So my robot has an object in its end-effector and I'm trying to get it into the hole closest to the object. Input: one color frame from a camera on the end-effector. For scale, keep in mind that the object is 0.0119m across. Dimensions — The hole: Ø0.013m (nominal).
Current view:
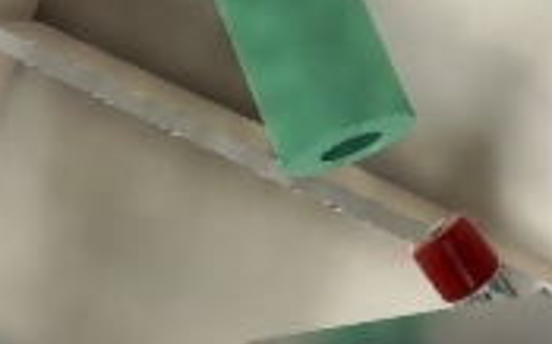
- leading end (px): (433, 228)
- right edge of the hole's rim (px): (382, 133)
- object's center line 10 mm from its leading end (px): (468, 275)
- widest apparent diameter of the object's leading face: 69 px
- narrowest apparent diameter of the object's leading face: 12 px
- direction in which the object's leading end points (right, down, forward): [-0.60, -0.80, 0.00]
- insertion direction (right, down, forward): [-0.38, -0.88, 0.29]
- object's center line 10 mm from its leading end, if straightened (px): (457, 283)
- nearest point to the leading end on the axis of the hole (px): (396, 255)
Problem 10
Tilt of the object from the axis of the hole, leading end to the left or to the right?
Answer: left
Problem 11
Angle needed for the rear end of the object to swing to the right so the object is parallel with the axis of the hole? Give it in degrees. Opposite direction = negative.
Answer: -14
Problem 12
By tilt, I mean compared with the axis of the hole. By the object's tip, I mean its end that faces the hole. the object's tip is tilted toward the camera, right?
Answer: yes
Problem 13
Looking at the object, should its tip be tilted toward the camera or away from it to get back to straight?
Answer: away
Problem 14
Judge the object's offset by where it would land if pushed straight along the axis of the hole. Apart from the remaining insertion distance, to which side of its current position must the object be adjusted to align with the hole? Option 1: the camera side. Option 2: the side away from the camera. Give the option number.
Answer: 2
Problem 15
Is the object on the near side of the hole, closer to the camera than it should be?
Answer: Yes
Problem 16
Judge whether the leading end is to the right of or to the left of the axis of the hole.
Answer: right
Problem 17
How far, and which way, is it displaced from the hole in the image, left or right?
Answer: 7.8 mm right
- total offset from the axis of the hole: 18.7 mm
